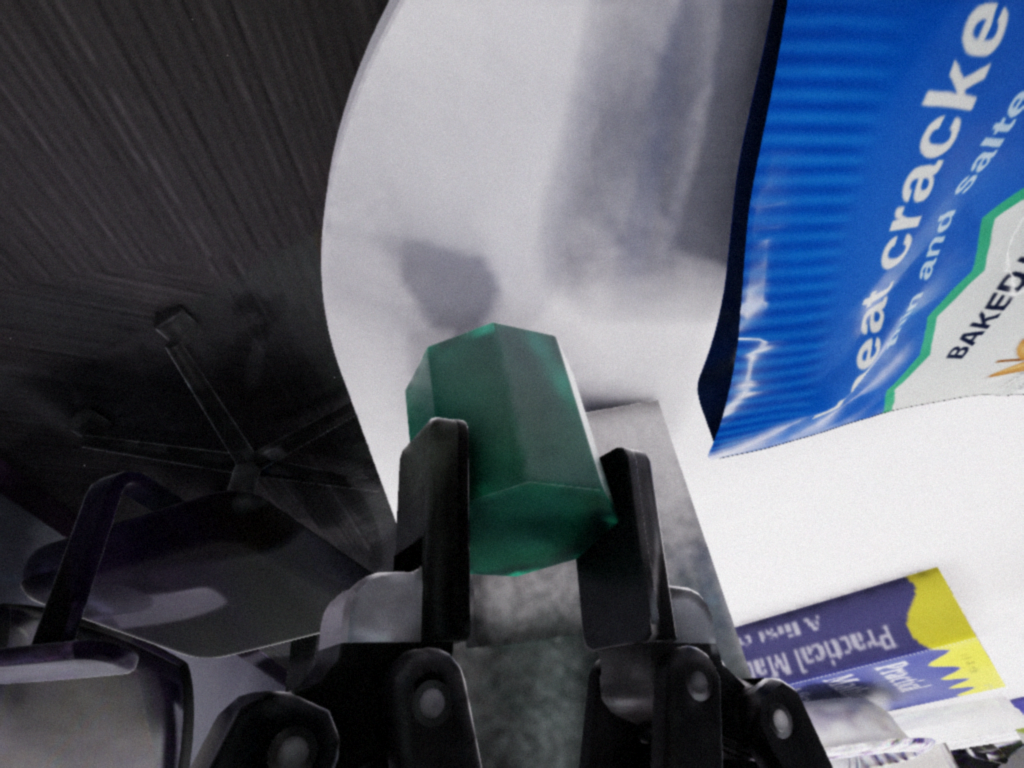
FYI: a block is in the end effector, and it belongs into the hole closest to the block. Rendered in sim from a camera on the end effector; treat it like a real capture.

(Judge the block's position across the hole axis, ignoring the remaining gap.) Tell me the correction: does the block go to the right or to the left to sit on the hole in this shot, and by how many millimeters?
To the left, 4.6 millimeters
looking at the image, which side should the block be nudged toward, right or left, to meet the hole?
left
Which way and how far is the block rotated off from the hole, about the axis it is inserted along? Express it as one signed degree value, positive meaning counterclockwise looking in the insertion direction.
+3°
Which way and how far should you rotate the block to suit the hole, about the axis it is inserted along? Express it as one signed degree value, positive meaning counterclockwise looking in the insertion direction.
-3°
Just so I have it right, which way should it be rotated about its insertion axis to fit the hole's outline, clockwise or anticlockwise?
Clockwise
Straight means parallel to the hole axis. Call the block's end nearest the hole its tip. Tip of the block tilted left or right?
Right
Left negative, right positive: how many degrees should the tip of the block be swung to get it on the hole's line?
-12°
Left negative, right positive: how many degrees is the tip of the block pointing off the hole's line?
12°
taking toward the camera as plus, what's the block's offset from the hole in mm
-2.3 mm
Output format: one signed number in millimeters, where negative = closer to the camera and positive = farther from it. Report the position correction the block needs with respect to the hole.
-2.3
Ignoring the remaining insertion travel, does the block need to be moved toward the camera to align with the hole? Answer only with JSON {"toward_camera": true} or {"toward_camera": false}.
{"toward_camera": true}
